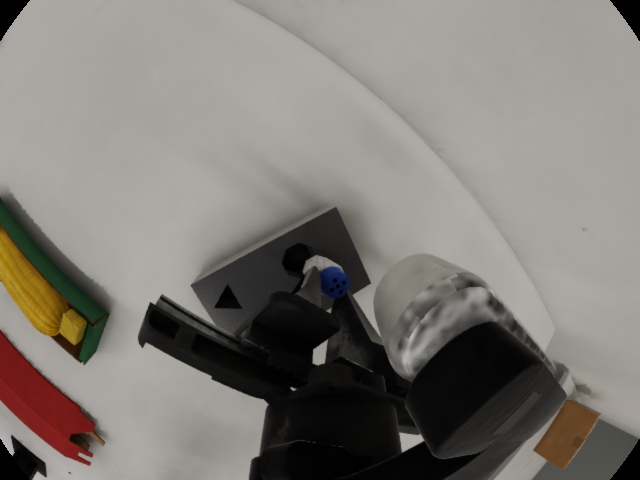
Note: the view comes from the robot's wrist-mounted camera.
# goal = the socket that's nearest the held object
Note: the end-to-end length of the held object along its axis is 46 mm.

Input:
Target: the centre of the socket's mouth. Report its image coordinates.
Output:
(299, 261)
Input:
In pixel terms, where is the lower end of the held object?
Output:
(316, 269)
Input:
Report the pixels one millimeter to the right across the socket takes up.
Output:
1.2
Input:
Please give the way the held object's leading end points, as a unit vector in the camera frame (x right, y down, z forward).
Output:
[-0.31, -0.13, 0.94]
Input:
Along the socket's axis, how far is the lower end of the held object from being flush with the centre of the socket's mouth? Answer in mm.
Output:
Unclear from this far: probably 0 to 21 mm. A closer look would help.
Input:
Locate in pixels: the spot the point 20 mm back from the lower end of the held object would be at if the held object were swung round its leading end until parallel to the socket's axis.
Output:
(323, 274)
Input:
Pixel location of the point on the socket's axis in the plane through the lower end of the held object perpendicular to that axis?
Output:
(302, 262)
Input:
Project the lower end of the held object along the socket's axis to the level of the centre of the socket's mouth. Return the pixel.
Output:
(313, 267)
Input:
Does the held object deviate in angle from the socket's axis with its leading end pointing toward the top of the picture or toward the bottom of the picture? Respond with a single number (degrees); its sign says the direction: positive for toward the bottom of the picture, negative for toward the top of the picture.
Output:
-2
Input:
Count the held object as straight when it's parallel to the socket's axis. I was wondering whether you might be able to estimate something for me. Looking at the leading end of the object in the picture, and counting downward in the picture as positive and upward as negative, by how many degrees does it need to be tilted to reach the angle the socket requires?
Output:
+2°
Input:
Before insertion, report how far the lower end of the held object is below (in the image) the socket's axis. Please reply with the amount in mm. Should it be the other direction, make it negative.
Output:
5.7
